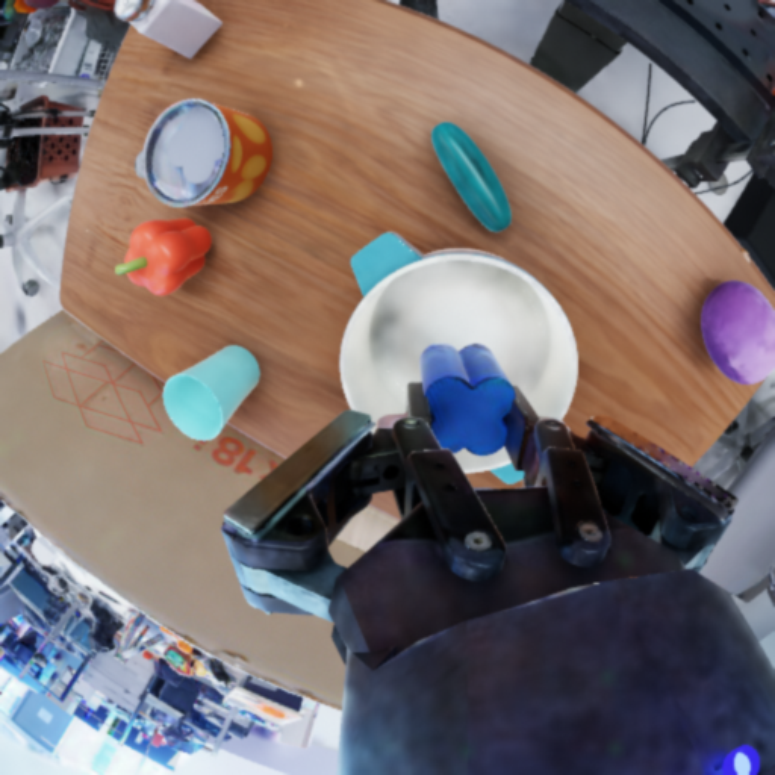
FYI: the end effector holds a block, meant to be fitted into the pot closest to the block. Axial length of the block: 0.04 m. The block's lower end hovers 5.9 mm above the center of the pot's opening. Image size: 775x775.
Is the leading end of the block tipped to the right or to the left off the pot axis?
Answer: Left

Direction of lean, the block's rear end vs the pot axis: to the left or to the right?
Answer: Right

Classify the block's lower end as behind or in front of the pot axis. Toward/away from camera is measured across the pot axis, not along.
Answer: In front

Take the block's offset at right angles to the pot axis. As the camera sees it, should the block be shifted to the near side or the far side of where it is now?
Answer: the far side
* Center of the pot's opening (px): [458, 378]
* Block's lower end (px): [455, 378]
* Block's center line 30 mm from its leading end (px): [465, 407]
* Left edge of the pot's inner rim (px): [344, 375]
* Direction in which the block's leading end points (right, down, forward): [0.03, -0.43, 0.90]
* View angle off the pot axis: 25°
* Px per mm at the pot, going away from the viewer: 1.8
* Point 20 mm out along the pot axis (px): [458, 396]
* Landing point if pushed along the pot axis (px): [456, 373]
